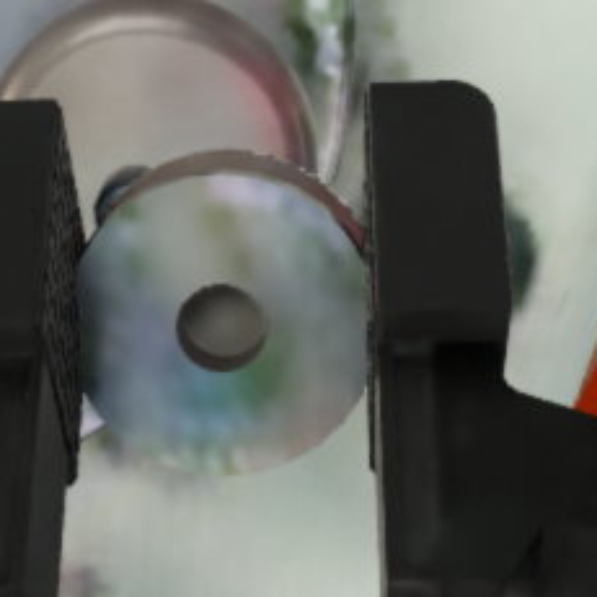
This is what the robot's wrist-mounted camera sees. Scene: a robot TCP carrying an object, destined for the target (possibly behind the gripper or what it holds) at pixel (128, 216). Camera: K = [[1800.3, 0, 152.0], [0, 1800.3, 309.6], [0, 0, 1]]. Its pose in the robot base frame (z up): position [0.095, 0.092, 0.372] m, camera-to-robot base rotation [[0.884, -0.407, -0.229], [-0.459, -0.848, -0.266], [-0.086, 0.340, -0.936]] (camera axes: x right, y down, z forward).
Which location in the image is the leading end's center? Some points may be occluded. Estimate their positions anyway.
(228, 296)
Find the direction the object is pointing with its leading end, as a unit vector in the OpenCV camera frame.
[0.09, -0.28, 0.96]
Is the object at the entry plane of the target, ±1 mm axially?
No
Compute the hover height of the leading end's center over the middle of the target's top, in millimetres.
8.2
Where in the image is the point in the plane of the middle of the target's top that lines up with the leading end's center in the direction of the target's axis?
(233, 260)
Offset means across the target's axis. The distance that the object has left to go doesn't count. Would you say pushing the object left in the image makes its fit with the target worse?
No
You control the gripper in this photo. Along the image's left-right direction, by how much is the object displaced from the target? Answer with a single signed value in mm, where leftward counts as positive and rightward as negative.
-8.5 mm
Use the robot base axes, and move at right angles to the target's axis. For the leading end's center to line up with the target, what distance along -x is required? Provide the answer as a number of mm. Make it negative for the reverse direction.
5.6
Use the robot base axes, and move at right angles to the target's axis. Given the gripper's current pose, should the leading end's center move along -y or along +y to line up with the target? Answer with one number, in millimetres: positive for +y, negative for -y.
6.6
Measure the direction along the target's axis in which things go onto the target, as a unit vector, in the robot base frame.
[0.00, 0.00, -1.00]
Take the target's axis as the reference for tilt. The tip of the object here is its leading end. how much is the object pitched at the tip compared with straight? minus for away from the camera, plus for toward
-4°
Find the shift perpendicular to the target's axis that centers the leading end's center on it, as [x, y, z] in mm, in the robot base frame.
[-5.6, 6.6, 0.0]
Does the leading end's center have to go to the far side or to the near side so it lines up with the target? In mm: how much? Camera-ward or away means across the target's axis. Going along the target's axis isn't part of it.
1.5 mm to the near side
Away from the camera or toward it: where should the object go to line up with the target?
Toward it
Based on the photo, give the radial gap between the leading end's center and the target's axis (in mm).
8.6
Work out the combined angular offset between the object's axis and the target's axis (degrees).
4
